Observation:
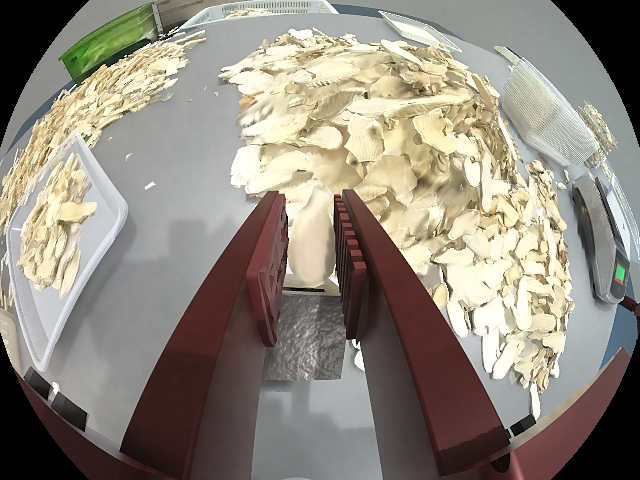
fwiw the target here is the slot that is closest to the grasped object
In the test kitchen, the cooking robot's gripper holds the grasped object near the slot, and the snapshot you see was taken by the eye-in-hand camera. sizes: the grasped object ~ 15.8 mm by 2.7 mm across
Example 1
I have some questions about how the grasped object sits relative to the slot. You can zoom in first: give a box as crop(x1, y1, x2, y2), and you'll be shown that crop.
crop(160, 70, 400, 310)
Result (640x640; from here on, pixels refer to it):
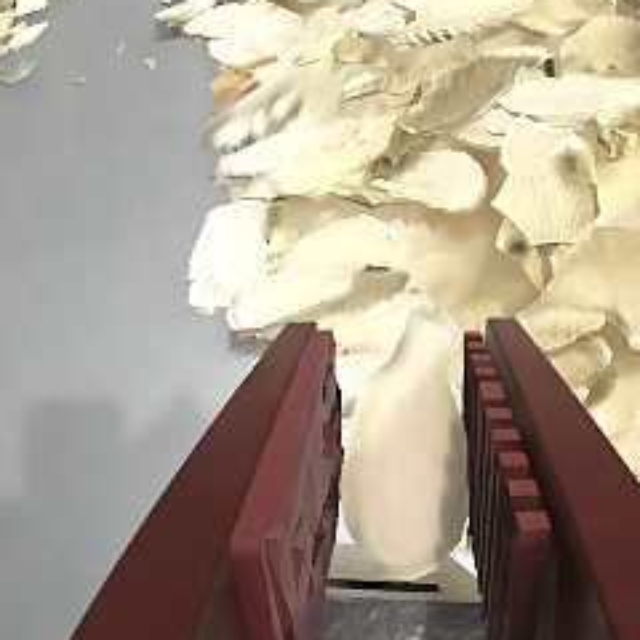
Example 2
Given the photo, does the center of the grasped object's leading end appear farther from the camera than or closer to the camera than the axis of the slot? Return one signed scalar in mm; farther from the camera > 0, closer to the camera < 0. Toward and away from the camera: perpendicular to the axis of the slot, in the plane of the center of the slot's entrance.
-6
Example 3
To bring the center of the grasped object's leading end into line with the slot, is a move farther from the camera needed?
yes
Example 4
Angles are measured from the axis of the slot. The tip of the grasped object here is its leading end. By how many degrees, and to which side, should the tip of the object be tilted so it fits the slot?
2° to the right
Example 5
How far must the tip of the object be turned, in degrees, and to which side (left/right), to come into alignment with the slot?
2 degrees, right
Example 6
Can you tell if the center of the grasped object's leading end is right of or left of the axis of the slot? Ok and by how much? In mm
right, 4 mm
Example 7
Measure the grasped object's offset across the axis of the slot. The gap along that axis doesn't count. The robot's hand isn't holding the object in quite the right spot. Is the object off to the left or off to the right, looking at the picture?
It's off to the right.
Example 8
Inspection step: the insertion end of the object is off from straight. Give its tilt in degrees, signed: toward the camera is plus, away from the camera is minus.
13°
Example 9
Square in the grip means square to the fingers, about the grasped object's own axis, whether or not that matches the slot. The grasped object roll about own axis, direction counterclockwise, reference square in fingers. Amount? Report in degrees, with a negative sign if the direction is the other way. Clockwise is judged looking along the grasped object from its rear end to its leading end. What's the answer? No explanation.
7
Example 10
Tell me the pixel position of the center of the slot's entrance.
(369, 585)
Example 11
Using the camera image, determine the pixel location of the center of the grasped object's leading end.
(399, 580)
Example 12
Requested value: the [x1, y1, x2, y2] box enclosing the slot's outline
[295, 575, 446, 593]
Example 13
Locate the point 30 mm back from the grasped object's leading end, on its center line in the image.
(425, 339)
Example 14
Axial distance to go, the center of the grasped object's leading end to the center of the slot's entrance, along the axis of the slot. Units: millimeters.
2 mm
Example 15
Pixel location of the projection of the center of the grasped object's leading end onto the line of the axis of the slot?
(371, 568)
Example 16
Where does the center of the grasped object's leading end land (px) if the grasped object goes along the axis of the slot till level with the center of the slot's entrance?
(398, 598)
